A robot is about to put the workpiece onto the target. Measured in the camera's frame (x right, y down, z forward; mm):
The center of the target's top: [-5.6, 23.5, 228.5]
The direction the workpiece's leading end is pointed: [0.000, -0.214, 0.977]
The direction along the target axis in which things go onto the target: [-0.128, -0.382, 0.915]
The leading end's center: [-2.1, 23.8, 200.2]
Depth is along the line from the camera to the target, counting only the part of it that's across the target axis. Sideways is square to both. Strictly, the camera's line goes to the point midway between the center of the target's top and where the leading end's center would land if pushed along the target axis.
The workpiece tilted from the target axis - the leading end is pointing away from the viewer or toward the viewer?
away
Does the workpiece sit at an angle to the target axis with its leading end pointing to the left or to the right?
right
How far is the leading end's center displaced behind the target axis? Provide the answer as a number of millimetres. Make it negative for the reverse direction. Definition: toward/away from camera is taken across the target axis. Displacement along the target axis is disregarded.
-10.4
